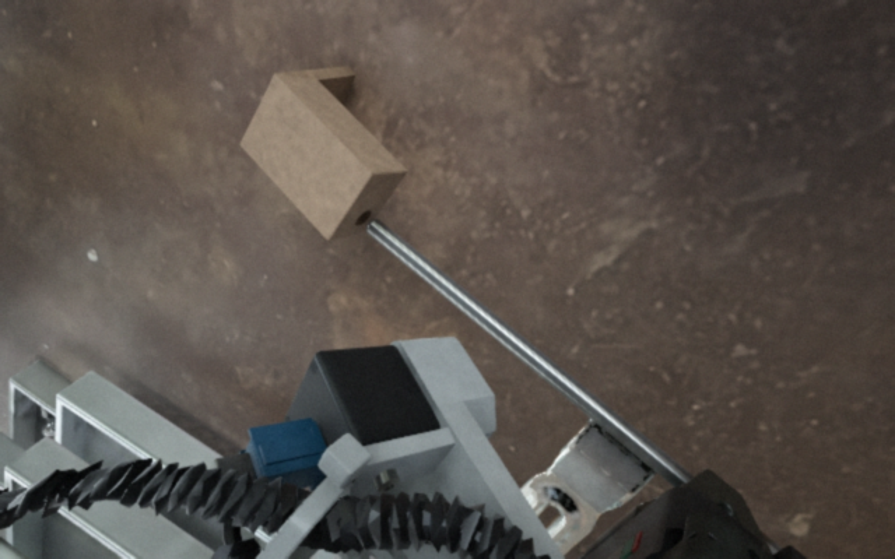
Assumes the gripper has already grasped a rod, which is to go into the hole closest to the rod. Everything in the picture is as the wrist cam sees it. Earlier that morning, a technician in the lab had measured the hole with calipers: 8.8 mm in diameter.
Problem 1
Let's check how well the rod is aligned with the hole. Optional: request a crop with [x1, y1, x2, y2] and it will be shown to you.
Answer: [320, 170, 460, 310]
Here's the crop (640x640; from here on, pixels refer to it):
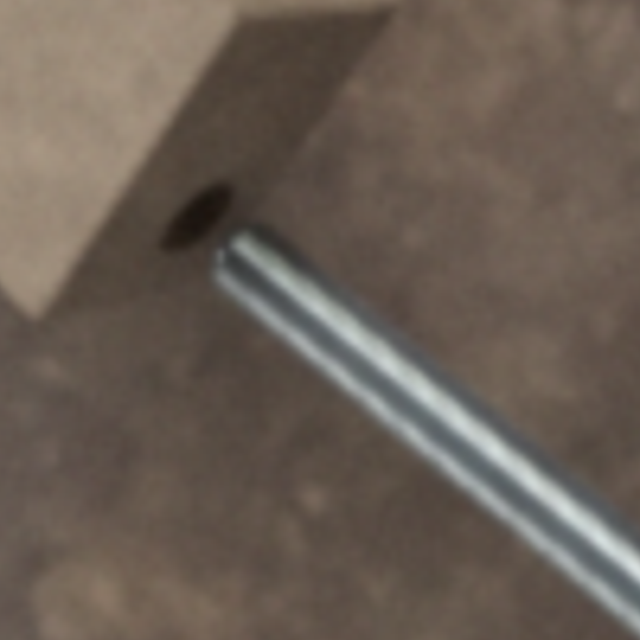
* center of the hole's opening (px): (198, 218)
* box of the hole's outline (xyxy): [160, 181, 235, 253]
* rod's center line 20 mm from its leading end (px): (393, 379)
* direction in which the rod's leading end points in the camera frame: [-0.75, -0.61, 0.24]
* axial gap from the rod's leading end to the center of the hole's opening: 3.1 mm
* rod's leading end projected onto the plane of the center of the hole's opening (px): (210, 224)
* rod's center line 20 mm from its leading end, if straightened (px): (377, 401)
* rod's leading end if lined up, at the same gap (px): (220, 241)
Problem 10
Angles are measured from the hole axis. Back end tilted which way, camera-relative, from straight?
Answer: Toward the camera.
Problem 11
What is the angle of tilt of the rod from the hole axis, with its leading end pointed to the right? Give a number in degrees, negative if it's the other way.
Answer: -7
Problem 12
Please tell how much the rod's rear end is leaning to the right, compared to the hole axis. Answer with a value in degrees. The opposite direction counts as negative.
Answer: 7
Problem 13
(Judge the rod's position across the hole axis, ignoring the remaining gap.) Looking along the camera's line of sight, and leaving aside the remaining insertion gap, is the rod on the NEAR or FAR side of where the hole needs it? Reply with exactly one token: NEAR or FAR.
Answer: FAR
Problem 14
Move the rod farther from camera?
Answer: No
